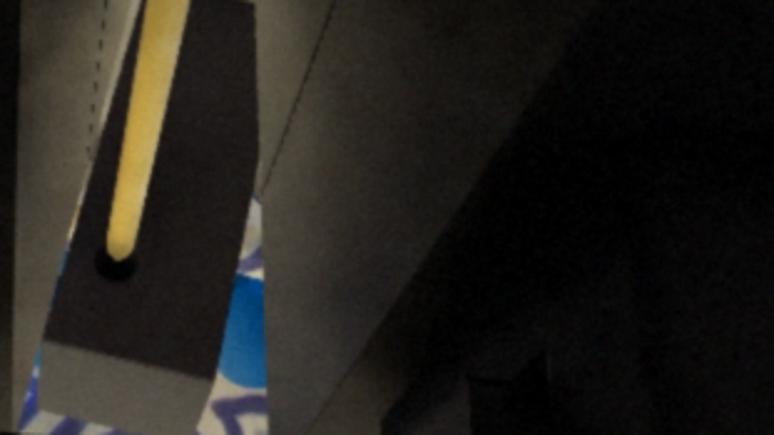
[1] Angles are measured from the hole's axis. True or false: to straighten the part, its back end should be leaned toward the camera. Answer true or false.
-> false
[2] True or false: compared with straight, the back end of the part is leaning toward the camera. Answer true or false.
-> true
